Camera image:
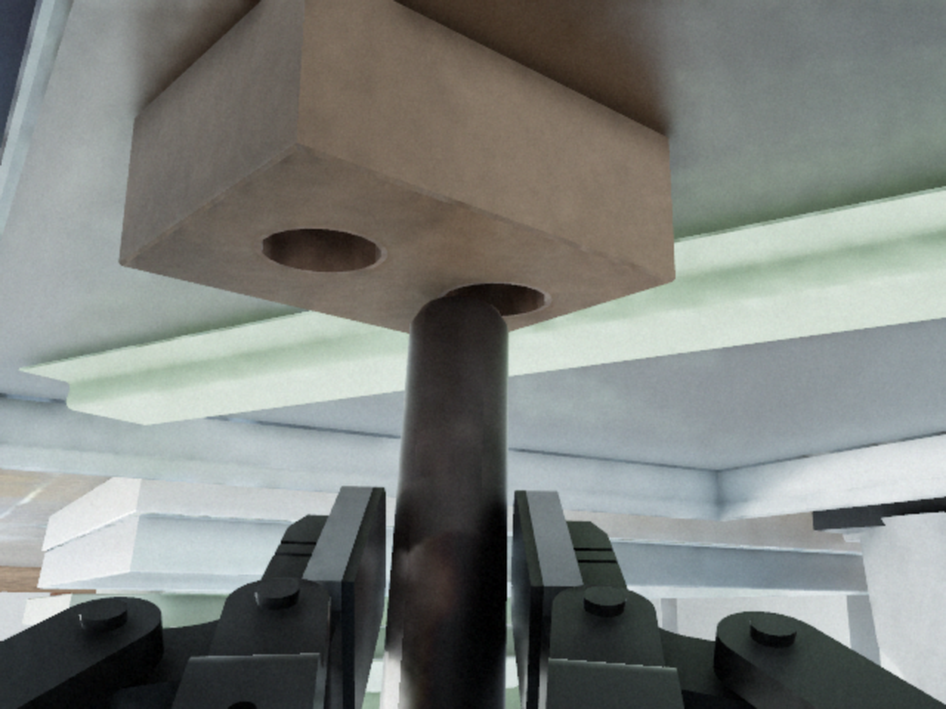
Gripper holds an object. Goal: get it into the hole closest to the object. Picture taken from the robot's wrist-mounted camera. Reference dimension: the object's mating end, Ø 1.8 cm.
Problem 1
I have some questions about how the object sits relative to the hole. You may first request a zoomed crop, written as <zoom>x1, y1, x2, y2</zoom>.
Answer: <zoom>210, 230, 660, 680</zoom>
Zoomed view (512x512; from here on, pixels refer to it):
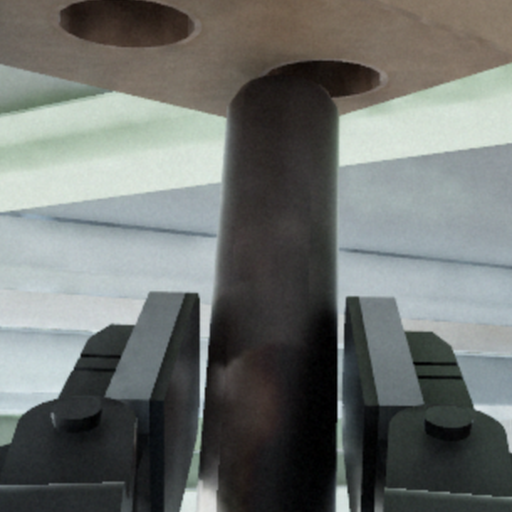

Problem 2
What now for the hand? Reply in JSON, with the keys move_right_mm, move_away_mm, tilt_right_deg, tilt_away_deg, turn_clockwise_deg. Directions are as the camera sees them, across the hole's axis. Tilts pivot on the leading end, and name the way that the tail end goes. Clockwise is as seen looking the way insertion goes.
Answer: {"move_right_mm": 6.3, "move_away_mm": 0.5, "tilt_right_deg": 1, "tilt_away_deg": 13, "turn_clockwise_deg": 0}

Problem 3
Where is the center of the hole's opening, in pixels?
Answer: (323, 80)

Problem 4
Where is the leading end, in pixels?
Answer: (283, 99)

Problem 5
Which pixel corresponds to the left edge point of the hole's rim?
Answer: (263, 79)

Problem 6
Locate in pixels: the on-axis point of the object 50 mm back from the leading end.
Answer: (269, 413)

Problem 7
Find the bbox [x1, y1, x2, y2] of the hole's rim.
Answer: [264, 60, 381, 97]

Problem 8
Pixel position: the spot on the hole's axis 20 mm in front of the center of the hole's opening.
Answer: (323, 202)

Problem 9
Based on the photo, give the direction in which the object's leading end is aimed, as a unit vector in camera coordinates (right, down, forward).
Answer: [0.03, -0.88, 0.47]

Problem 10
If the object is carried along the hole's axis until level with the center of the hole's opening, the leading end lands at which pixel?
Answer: (283, 78)

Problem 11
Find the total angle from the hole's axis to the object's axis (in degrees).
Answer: 13 degrees
